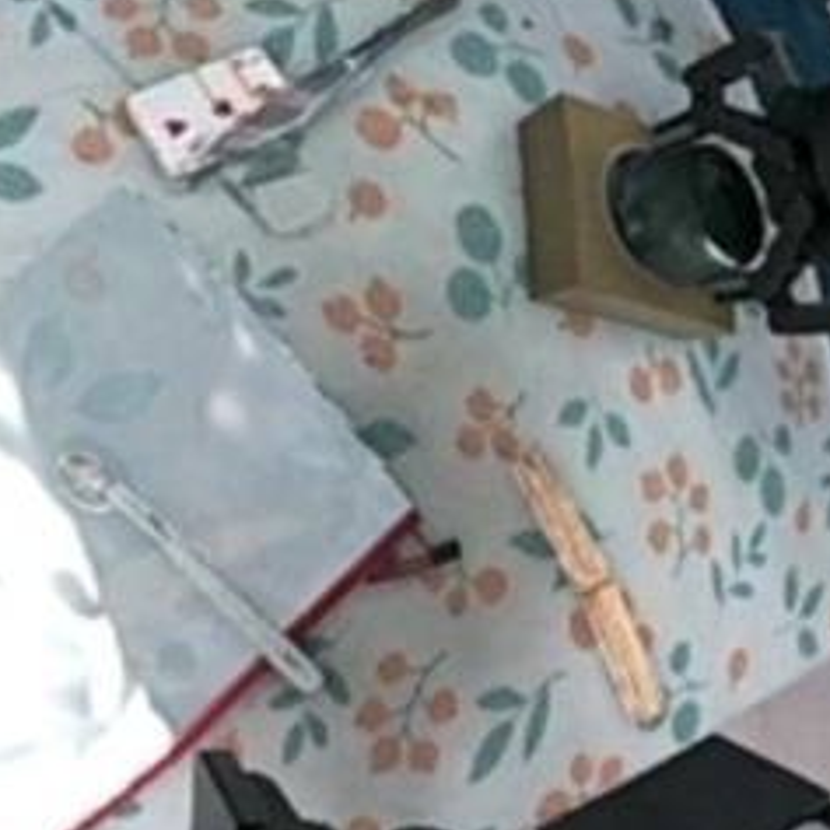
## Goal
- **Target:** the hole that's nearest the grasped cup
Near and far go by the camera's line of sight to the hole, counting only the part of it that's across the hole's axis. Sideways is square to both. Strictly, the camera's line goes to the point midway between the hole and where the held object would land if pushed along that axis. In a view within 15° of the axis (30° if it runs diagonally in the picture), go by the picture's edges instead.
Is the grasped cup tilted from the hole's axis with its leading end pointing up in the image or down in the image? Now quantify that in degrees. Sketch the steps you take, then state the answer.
Leading end at [668, 220]
50 mm back along its center line: [730, 202]
If it were straight, that would be at [727, 200]
The difference has a component of 2.2 px down in the image
At about 2.04 px/mm, that's 2.2 / 2.04 = 1.1 mm
Its rear end leans asin(1.1 / 50) = 1° that way, so its leading end points up in the image
So: up, 1°
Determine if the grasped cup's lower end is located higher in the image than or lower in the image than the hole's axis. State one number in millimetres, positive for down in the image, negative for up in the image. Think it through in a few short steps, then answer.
Leading end at [668, 220], hole at [658, 214]
Gap along the axis ≈ 11.8 mm
Pushed straight in, it lands at [655, 225]
Its miss has a component of 9.2 px down in the image
Scale that way ≈ 1.81 px/mm
Offset = 9.2 / 1.81 = 5.1 mm
So: 5.1
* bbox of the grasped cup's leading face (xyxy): [617, 153, 713, 289]
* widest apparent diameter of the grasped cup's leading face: 144 px
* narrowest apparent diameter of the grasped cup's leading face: 84 px
